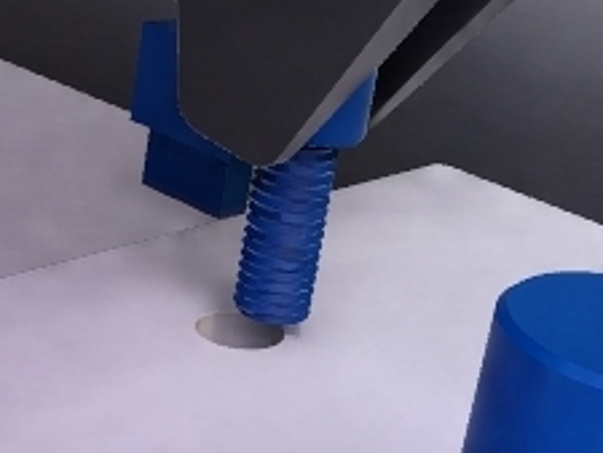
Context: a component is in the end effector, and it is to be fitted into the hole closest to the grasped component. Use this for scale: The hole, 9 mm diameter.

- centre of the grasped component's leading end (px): (271, 308)
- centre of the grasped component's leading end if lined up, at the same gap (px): (243, 306)
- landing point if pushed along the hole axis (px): (267, 330)
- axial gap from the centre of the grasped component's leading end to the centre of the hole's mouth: 3 mm
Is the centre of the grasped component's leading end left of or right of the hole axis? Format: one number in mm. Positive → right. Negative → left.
3
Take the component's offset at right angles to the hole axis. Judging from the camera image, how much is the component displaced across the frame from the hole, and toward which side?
3 mm toward the right
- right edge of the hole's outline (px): (283, 335)
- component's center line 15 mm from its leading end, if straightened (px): (294, 176)
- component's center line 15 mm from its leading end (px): (293, 176)
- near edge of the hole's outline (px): (236, 347)
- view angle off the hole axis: 65.0°
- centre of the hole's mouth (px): (240, 329)
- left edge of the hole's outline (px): (195, 322)
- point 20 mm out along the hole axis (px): (270, 151)
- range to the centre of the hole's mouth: 14.7 cm
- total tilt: 0.6°
